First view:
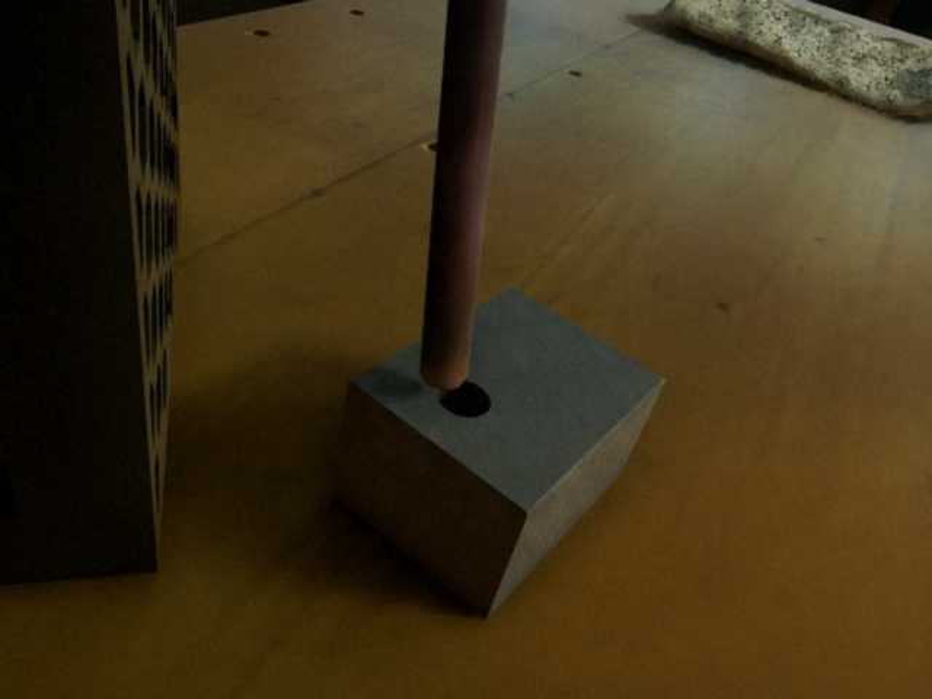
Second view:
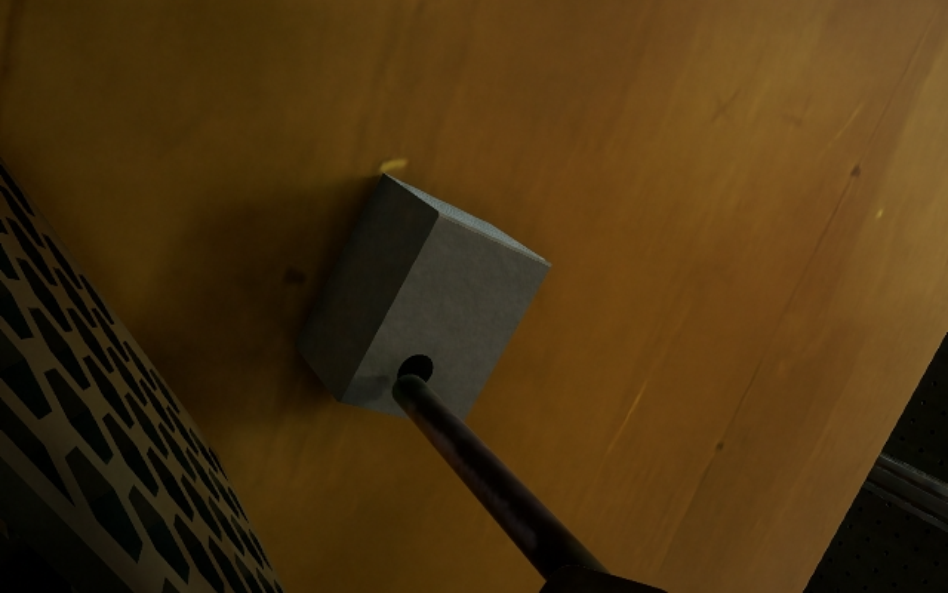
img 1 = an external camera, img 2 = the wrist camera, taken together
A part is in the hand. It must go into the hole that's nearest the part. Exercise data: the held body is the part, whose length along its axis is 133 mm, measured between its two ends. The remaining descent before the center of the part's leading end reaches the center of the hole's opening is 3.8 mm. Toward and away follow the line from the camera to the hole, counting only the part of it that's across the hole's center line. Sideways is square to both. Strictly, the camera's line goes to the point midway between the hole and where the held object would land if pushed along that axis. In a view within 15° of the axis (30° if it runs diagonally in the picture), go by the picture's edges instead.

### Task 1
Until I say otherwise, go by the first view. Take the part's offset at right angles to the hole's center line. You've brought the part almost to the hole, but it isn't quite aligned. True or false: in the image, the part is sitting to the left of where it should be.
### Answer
True
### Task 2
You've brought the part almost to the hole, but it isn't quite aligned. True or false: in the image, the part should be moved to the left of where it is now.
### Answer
False
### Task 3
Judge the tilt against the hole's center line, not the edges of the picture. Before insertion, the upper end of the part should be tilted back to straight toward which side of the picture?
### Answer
Right
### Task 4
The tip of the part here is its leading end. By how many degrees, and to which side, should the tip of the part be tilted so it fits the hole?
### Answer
8° to the left
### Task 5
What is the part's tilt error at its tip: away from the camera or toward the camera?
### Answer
The tip is off by 11° toward the camera.
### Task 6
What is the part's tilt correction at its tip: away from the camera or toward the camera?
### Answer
The tip needs 11° away from the camera.
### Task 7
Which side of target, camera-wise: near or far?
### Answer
Near.
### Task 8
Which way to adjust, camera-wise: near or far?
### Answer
Far.
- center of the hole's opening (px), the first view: (463, 398)
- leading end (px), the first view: (442, 381)
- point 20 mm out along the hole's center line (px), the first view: (486, 316)
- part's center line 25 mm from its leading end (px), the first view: (453, 256)
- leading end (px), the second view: (405, 387)
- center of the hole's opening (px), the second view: (415, 371)
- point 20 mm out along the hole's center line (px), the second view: (452, 410)
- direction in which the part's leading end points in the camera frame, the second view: [-0.39, -0.26, 0.88]
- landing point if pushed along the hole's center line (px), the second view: (399, 380)
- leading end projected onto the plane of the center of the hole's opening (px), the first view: (438, 396)
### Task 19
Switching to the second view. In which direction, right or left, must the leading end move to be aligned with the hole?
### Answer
right
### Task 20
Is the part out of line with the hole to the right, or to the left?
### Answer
left
